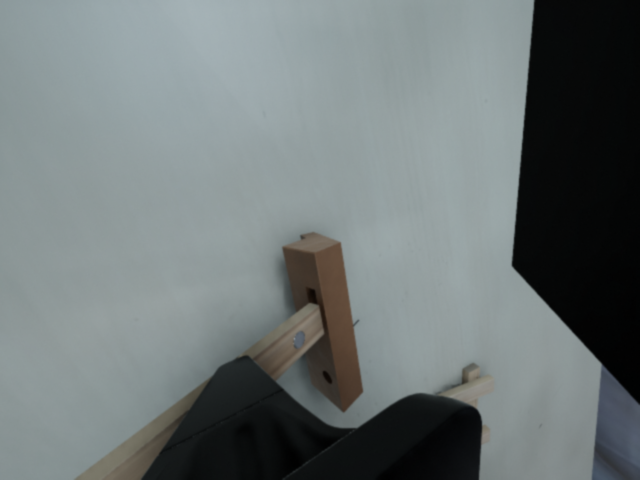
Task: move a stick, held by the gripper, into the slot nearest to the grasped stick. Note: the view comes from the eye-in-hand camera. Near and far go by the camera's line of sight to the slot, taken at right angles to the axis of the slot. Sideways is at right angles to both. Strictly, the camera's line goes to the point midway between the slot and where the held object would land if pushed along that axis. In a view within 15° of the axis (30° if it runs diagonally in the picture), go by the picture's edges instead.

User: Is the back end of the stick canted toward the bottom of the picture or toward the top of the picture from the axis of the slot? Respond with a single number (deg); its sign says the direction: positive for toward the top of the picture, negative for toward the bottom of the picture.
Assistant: -6.0
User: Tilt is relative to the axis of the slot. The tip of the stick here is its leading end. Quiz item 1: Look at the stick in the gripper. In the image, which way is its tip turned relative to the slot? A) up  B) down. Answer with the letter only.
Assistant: A
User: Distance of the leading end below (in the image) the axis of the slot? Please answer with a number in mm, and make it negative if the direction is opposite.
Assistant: +7.7
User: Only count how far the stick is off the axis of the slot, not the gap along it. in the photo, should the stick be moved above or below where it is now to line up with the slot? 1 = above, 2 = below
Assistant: 1
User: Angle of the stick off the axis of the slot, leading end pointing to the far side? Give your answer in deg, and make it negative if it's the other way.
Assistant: +9.1
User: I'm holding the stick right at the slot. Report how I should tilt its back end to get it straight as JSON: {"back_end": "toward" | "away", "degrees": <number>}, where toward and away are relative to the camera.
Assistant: {"back_end": "away", "degrees": 9.1}
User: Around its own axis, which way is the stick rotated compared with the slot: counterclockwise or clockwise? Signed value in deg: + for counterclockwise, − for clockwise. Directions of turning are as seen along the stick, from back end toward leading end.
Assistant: +0.7
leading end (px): (317, 318)
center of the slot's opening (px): (313, 303)
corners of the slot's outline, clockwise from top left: (305, 286), (314, 290), (320, 321), (311, 316)
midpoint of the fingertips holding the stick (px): (236, 383)
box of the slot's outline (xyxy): [305, 286, 320, 321]
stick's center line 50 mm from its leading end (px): (237, 387)
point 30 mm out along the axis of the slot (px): (265, 331)
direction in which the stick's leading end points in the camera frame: [0.61, -0.28, 0.74]
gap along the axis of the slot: 1.5 mm
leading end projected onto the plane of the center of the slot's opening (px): (319, 316)
